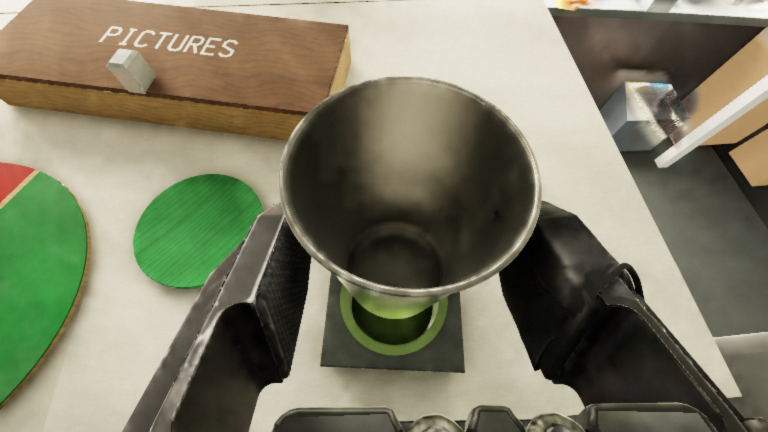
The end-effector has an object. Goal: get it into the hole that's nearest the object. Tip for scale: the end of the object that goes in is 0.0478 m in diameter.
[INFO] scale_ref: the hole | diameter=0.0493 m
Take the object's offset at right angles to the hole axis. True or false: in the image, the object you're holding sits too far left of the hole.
True
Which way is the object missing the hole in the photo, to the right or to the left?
It's missing it to the left.
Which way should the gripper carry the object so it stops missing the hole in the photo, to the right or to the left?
It should carry it to the right.
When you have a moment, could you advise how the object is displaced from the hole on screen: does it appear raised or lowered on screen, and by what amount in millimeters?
Raised, 5.8 mm
